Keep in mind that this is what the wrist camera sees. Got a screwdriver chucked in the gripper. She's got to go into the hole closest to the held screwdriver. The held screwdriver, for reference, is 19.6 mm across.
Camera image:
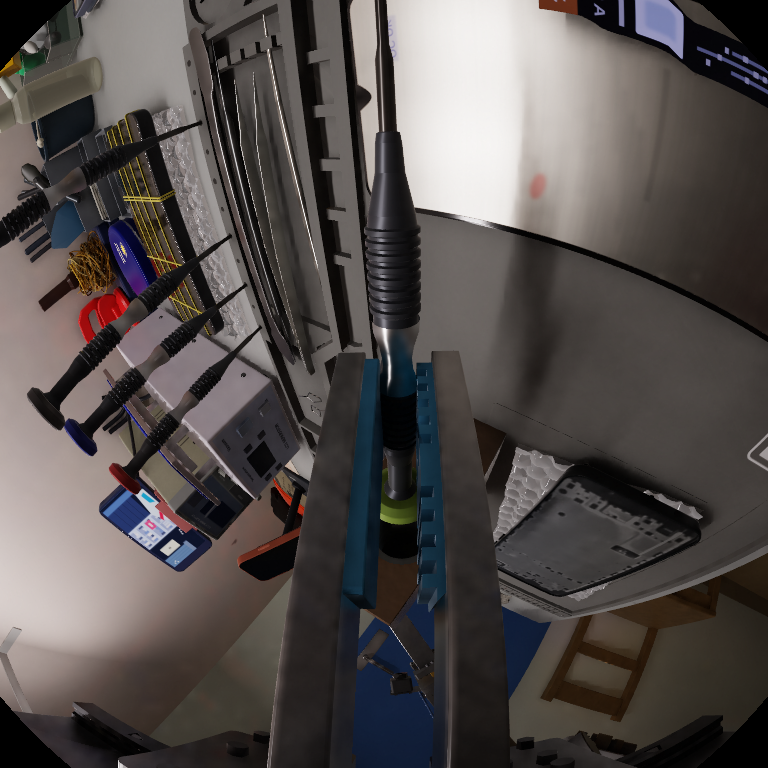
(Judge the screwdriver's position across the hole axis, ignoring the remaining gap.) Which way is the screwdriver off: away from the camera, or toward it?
away
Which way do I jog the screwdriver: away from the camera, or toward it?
toward
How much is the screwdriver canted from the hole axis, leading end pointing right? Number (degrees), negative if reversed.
-1
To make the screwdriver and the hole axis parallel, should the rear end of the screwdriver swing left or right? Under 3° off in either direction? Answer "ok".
ok
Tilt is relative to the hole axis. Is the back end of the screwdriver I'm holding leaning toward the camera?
No.
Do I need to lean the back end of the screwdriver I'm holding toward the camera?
Yes.
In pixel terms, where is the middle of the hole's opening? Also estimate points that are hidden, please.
[402, 531]
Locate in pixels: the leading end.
[400, 498]
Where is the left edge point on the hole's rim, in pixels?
[373, 532]
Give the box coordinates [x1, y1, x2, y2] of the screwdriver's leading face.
[368, 473, 432, 526]
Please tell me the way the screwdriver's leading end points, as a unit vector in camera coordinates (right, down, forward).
[0.05, 0.80, 0.60]
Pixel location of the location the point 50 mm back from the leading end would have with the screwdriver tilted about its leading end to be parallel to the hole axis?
[393, 390]
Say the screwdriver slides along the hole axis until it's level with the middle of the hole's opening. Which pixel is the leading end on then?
[401, 522]
